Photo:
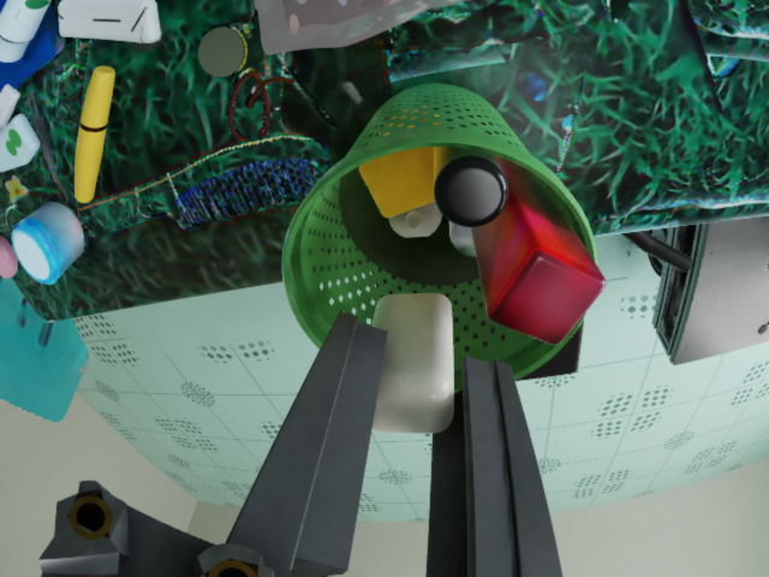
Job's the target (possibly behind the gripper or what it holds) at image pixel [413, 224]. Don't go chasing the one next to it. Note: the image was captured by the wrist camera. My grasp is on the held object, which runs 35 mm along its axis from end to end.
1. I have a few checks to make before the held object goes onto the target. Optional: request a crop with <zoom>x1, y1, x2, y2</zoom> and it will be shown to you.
<zoom>280, 180, 540, 440</zoom>
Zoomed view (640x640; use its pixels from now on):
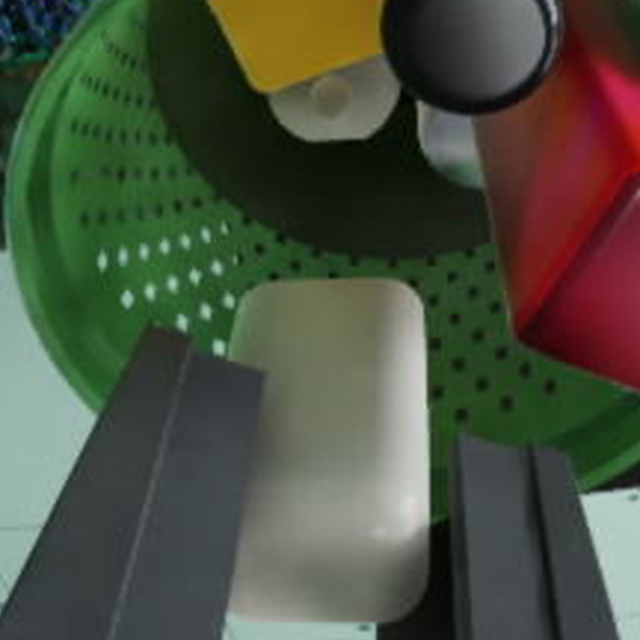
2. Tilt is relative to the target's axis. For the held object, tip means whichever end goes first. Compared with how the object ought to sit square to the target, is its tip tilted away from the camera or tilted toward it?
Away from the camera
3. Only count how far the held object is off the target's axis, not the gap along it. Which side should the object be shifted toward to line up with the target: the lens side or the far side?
the lens side
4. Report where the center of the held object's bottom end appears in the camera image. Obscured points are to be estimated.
(333,348)
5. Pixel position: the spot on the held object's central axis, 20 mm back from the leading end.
(323,468)
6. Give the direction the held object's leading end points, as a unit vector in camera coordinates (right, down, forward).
[0.11, -0.55, 0.83]
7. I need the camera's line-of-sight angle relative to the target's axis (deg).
29
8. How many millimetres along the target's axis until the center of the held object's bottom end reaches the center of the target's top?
48 mm
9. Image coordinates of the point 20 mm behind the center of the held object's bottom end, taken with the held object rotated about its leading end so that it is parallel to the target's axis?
(322,478)
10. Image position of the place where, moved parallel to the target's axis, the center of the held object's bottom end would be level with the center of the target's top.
(348,141)
